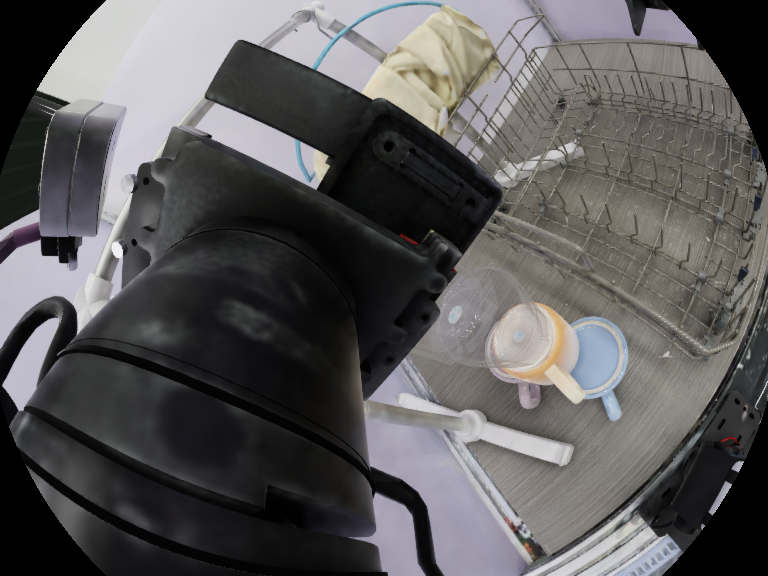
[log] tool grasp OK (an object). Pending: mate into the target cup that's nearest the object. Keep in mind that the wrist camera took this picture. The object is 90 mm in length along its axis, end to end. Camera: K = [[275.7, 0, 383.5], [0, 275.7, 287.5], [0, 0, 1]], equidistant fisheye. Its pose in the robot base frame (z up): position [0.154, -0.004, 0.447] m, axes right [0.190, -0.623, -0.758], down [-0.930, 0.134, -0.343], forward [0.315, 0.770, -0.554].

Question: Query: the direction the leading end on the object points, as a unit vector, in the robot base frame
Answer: [-0.16, -0.21, -0.96]

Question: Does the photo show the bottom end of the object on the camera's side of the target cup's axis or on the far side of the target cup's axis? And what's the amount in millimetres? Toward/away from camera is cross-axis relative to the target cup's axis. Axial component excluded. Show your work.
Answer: Leading end at (461,317), target cup at (477,314)
Gap along the axis ≈ 32.6 mm
Pushed straight in, it lands at (484,329)
Its miss has a component of 12.9 px towards the camera
Scale that way ≈ 1.02 px/mm
Offset = 12.9 / 1.02 = 12.6 mm
Answer: camera's side, 12.6 mm

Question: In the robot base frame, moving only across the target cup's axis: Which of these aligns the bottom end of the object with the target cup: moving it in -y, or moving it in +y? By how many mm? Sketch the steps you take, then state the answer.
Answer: Move down in the image ≈ -8.0 mm, along [-0.90, 0.43, 0.00]
Move away from the camera ≈ 12.6 mm, along [0.43, 0.90, 0.00]
y: -8.0 × 0.43 + 12.6 × 0.9 = 7.9 mm
Answer: +y, 7.9 mm

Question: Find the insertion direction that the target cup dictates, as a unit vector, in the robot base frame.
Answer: [0.00, 0.00, -1.00]

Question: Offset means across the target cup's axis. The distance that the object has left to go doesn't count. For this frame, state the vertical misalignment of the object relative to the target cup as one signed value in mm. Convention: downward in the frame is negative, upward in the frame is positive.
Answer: -8.0 mm

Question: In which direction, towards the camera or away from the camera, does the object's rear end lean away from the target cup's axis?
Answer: away

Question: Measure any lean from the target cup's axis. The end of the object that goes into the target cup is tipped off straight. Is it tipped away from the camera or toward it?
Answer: toward

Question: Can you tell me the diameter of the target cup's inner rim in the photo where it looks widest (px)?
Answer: 95 px

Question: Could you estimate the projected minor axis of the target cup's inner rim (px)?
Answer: 76 px

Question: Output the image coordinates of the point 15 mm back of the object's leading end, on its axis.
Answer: (444,308)

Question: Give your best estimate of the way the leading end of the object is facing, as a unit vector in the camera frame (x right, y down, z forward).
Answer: [0.83, 0.45, 0.32]

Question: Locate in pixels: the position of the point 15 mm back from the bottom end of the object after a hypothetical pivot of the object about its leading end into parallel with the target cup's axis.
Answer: (447,311)
